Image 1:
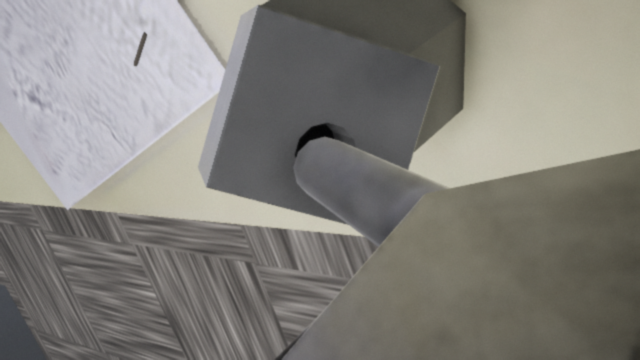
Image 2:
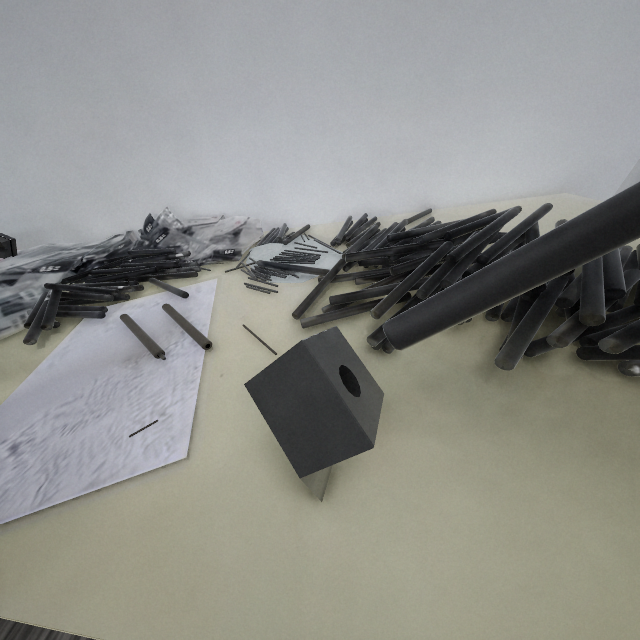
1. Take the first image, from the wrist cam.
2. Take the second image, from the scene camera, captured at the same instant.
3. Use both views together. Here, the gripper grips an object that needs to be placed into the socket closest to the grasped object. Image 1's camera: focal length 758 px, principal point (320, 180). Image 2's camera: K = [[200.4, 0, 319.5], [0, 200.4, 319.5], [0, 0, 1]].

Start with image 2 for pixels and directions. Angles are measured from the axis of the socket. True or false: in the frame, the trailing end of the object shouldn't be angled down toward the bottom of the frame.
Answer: True
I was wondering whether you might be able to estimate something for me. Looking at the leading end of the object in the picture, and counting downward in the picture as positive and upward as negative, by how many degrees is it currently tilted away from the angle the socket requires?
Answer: -4.9°
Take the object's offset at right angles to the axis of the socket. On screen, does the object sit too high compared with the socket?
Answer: Yes
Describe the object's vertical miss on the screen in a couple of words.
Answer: Too far up
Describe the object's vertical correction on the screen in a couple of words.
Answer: Move it down
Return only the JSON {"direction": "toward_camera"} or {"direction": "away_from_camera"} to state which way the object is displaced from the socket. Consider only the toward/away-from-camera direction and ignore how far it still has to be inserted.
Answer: {"direction": "toward_camera"}
